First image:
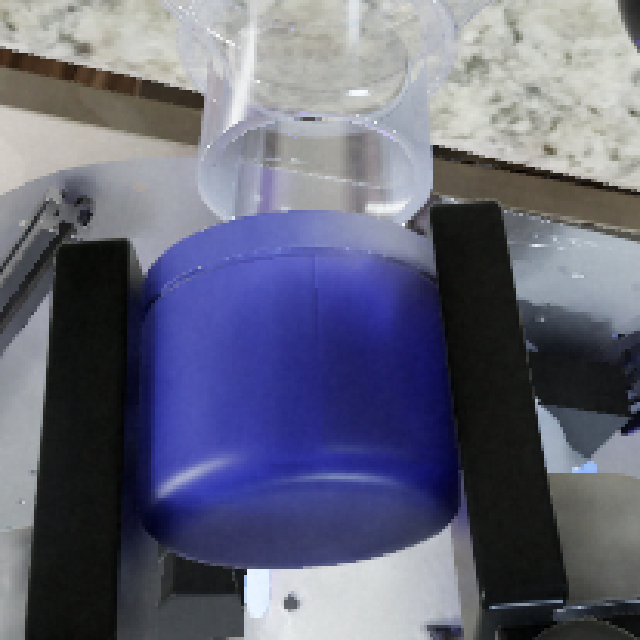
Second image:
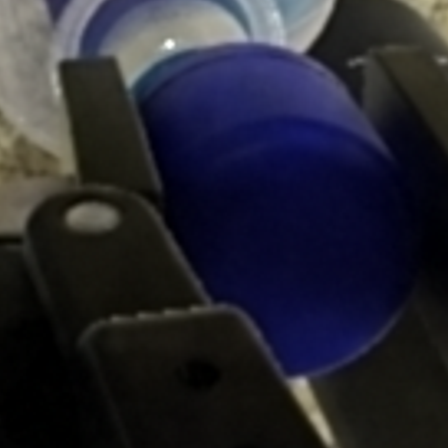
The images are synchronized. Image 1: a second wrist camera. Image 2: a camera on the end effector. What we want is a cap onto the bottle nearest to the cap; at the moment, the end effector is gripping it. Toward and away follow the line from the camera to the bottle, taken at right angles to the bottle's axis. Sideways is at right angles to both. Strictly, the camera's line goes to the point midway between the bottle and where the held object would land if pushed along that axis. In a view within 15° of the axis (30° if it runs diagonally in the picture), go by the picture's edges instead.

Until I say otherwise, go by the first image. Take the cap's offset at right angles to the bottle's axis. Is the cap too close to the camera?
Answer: No.
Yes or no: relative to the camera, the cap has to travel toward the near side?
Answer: Yes
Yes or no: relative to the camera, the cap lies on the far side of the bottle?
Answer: Yes
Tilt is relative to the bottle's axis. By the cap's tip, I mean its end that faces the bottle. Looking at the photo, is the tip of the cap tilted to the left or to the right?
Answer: To the left.
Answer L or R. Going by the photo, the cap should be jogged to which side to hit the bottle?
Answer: R
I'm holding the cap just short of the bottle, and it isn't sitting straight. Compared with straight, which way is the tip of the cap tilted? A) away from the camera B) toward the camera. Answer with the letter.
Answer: B
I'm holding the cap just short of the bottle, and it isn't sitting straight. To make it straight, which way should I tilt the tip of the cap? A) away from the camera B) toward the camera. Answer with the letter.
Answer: A
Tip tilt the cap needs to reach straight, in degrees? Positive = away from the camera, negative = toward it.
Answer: +4.8°
